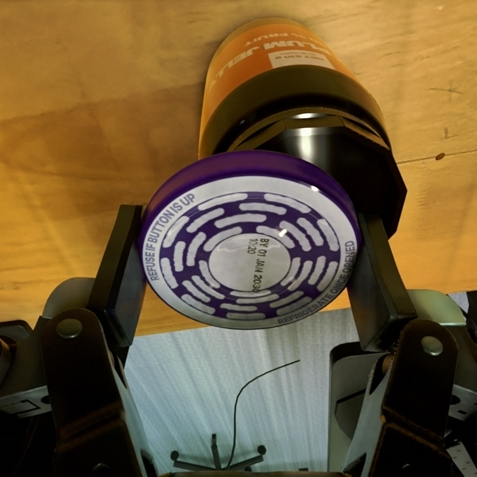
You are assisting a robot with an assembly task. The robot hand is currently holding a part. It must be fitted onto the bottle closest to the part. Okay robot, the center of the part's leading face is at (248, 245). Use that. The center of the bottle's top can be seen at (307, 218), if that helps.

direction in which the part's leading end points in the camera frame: [-0.01, -0.66, 0.75]
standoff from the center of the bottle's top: 3.6 mm
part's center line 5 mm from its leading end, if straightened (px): (249, 255)
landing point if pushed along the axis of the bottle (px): (248, 238)
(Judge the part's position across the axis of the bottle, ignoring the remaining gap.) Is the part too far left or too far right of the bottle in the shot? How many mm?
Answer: Left, 19.5 mm
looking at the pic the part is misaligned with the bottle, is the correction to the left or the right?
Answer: to the right
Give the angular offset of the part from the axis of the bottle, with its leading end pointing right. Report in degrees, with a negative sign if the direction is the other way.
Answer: +1.4
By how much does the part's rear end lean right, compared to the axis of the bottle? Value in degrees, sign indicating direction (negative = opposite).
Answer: -1.4
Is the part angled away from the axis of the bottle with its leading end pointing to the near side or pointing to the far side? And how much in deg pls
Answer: near side, 2.2 degrees
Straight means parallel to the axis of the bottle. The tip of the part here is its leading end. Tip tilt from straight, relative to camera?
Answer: 2.2° toward the camera.
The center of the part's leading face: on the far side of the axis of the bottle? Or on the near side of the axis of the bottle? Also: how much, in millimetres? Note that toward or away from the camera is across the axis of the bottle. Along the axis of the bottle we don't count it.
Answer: far side, 3.6 mm
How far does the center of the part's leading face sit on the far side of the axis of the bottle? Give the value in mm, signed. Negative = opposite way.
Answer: +3.6
